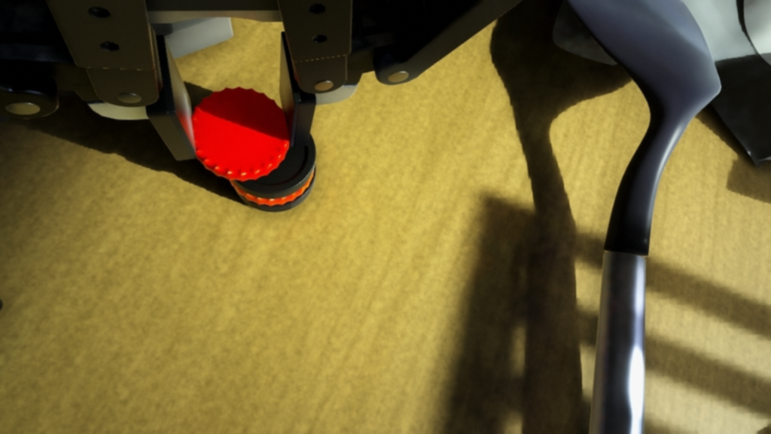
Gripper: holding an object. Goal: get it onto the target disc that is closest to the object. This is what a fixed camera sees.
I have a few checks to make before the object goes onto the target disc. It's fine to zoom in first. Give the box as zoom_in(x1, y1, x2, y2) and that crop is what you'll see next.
zoom_in(180, 20, 430, 270)
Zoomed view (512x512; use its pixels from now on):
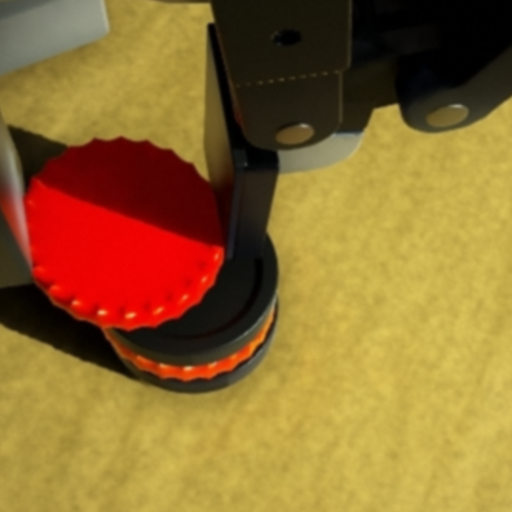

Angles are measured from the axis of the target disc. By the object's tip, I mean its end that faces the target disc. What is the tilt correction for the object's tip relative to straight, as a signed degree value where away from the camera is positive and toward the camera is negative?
-3°

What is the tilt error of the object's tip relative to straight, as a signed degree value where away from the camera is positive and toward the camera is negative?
+3°

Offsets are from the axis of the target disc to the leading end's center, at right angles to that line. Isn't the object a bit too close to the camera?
No

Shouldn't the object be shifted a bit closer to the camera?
Yes

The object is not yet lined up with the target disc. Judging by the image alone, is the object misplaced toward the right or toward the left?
Toward the left

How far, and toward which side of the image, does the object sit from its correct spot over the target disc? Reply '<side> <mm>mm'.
left 8.6mm

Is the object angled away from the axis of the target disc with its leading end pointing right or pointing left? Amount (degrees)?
1° left

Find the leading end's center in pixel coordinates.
x=126, y=241

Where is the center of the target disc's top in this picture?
x=184, y=266

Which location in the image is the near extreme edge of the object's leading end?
x=141, y=330

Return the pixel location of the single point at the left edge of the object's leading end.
x=24, y=252

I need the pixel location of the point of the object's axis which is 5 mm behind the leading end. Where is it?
x=124, y=227

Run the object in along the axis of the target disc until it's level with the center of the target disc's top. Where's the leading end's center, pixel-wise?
x=128, y=248
